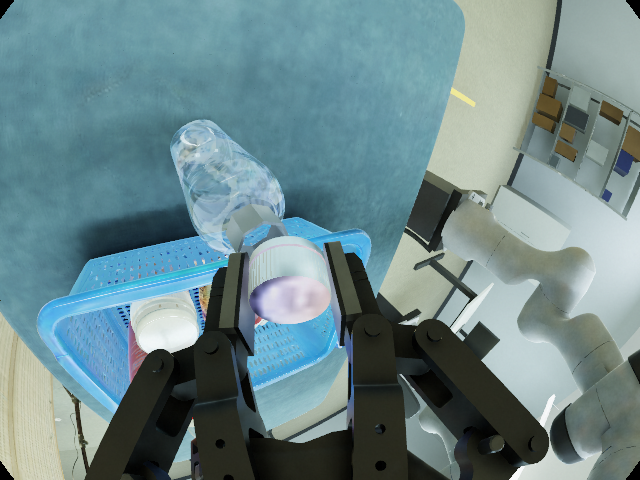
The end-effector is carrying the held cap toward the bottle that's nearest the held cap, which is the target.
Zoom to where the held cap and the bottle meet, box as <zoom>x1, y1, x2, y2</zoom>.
<zoom>200, 180, 340, 320</zoom>
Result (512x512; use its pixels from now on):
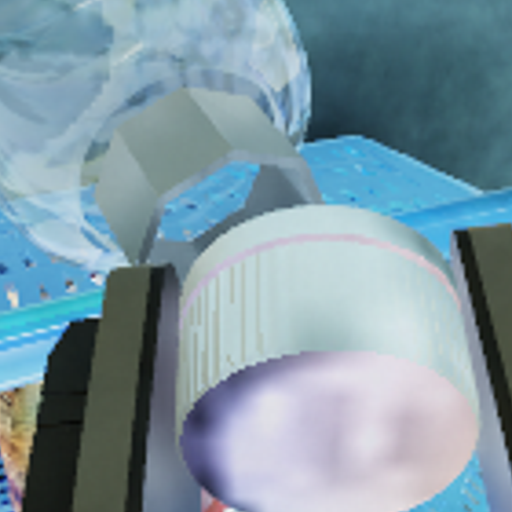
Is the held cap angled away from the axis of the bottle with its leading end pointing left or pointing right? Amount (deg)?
right, 23.8 degrees
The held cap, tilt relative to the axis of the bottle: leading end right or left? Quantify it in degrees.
right, 23.8 degrees
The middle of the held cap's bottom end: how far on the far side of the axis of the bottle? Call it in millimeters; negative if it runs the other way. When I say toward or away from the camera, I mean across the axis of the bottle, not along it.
+1.8
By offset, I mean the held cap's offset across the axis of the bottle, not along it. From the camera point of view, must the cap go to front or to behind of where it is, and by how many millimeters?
To front, 1.8 mm
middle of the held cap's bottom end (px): (320, 311)
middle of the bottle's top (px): (235, 240)
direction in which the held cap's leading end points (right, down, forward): [-0.13, -0.65, 0.75]
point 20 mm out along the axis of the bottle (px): (307, 341)
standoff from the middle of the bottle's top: 16.0 mm
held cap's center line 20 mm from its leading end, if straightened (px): (411, 428)
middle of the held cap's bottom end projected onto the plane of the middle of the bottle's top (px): (261, 234)
